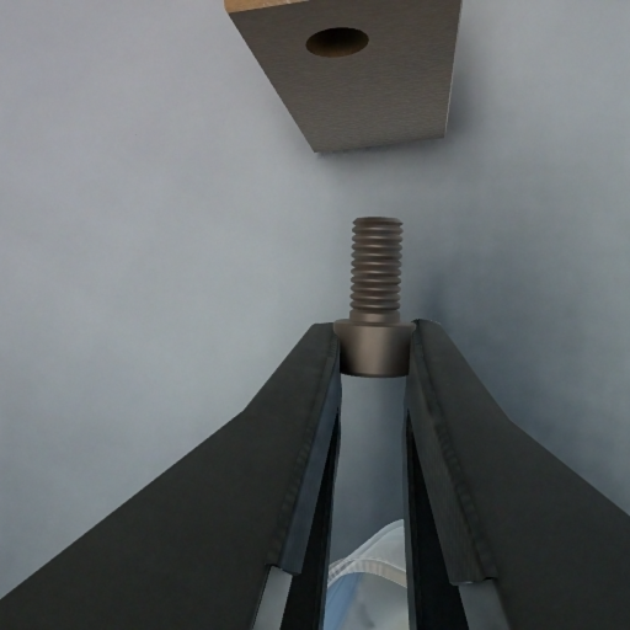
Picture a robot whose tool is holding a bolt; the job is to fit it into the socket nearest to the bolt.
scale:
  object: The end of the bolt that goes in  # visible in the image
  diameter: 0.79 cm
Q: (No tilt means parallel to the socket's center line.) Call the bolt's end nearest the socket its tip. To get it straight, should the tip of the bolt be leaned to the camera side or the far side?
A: Lean it 5.2° to the far side.
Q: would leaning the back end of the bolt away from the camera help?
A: no
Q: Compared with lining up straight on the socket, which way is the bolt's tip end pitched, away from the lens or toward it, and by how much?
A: Toward the lens, 5.2°
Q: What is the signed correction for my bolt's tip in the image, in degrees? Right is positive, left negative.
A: -5.5°
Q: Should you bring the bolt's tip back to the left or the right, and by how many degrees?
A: The left, 5.5°
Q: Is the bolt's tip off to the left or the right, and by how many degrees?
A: The right, 5.5°
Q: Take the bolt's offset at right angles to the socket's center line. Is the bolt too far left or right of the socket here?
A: right
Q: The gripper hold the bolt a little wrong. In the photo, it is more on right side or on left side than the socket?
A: Right side
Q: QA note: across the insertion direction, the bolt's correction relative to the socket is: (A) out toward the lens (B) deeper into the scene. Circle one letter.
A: B
